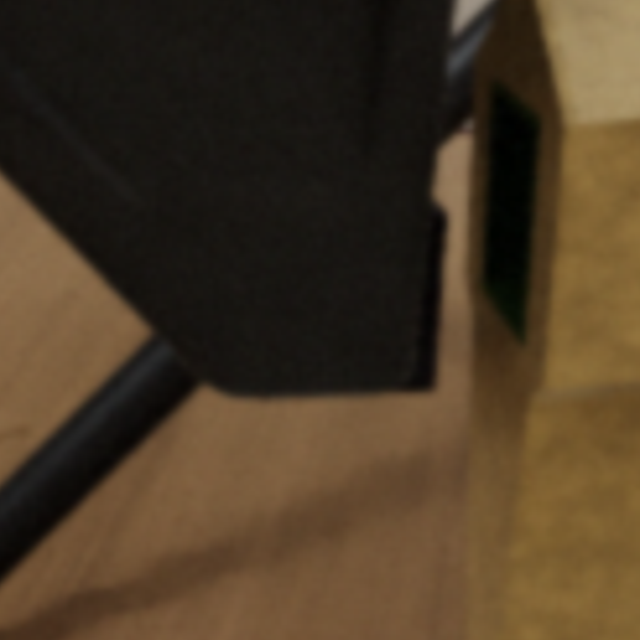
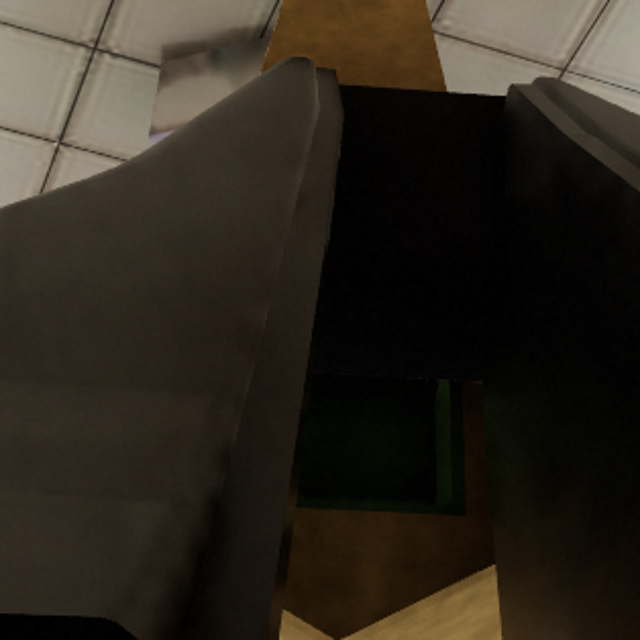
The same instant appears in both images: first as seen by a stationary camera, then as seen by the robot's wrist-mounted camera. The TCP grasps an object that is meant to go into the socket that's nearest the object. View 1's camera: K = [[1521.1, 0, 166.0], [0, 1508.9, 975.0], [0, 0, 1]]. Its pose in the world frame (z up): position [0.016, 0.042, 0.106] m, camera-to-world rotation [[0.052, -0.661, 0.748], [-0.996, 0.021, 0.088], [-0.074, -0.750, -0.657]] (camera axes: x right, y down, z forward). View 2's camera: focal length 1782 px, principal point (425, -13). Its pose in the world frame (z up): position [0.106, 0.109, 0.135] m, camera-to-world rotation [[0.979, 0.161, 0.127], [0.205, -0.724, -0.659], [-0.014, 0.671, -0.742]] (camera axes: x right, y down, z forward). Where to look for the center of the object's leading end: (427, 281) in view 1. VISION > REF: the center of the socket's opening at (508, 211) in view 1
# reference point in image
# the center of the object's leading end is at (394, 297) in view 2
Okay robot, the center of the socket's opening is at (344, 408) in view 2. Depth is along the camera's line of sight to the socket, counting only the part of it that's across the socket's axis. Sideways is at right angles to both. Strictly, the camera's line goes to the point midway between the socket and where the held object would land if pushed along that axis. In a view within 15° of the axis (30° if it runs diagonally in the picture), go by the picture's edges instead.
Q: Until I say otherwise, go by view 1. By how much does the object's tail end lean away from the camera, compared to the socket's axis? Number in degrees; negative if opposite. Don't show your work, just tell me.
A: 0

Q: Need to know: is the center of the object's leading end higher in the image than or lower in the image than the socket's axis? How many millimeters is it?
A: 4 mm lower

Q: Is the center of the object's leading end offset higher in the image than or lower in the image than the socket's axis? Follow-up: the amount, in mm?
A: 4 mm lower

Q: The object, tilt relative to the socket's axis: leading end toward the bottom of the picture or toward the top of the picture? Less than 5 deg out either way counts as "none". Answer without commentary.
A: none

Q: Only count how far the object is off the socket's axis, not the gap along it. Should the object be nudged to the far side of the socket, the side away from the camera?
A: No

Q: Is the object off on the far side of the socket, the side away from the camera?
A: Yes

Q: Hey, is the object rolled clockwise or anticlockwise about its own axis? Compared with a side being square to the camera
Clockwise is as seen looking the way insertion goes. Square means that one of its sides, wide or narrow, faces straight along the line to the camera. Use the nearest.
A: clockwise
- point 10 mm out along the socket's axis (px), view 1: (343, 226)
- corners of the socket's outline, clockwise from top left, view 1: (493, 90), (537, 129), (522, 334), (483, 279)
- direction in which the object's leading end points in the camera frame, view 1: [1.00, -0.06, 0.01]
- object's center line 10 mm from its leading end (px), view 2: (414, 180)
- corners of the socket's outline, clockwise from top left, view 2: (244, 319), (448, 331), (452, 504), (230, 492)
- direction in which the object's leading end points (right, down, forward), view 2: [-0.11, 0.71, 0.69]
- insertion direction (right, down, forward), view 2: [-0.11, 0.74, 0.67]
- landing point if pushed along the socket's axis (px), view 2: (386, 345)
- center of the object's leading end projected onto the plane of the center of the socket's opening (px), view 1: (495, 274)
